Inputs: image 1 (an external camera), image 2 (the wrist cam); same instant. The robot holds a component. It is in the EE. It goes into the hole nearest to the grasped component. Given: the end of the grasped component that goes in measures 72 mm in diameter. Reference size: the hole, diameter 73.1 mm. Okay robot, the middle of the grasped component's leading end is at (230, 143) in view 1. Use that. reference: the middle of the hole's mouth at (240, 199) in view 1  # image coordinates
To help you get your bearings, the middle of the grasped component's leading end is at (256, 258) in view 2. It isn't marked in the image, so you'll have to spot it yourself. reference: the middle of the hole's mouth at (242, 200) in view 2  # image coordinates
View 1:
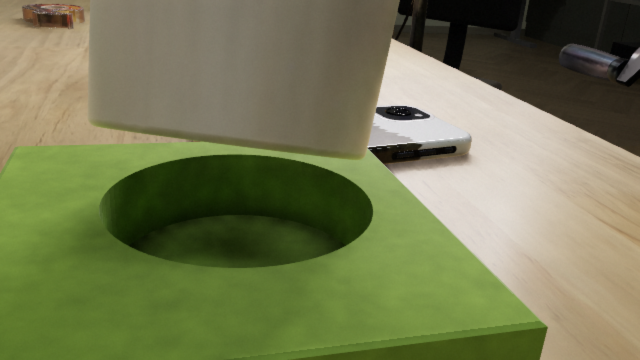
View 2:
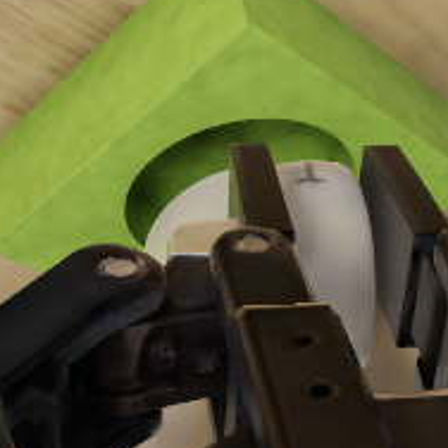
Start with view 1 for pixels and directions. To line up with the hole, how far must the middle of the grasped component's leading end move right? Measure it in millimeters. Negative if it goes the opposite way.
+2.7
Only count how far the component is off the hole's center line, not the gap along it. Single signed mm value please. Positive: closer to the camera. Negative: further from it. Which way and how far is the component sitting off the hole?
5.8
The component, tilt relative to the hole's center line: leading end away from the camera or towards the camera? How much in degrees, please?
towards, 18°
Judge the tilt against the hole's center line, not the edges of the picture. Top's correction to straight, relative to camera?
18° toward the camera.
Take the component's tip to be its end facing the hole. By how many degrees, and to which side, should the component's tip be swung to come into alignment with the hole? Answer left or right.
6 degrees, right
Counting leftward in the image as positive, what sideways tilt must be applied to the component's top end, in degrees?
6°
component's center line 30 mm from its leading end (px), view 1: (245, 25)
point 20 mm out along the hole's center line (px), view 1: (241, 130)
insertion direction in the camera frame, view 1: [-0.06, 0.92, 0.38]
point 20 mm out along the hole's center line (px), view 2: (254, 252)
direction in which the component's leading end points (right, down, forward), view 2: [0.01, -0.42, 0.91]
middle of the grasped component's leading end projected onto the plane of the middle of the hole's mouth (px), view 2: (245, 211)
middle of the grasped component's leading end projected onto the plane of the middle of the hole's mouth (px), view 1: (230, 208)
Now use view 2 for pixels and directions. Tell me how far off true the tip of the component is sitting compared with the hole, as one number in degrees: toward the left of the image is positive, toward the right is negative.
-3°
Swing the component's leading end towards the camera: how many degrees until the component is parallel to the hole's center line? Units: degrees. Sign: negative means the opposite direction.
+19
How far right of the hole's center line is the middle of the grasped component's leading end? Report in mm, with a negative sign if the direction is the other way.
+0.3
